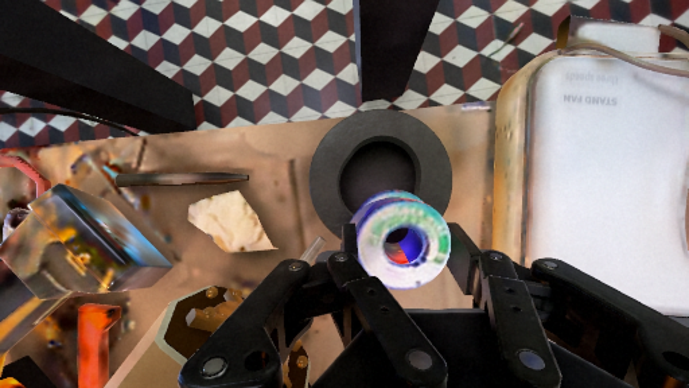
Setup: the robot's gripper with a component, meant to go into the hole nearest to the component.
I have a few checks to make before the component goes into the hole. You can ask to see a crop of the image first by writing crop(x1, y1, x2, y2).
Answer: crop(200, 50, 520, 370)
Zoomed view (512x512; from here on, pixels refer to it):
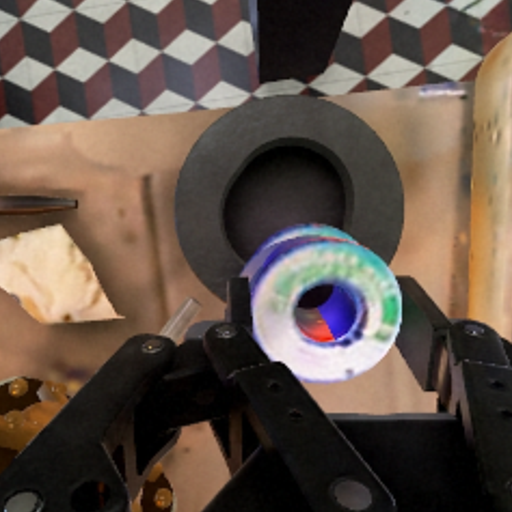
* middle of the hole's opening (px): (287, 208)
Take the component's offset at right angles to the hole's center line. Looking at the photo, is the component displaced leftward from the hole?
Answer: No
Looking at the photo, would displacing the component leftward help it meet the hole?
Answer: Yes
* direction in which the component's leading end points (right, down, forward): [-0.02, -0.19, 0.98]
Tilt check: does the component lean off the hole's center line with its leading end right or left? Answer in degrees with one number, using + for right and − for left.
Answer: -4.8
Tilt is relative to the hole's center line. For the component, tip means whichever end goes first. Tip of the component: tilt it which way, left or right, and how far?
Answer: 4.8° to the right
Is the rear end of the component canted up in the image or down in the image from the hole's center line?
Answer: down
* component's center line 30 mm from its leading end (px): (318, 324)
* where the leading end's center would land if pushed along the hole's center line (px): (301, 292)
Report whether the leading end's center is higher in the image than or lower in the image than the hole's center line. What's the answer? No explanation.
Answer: lower
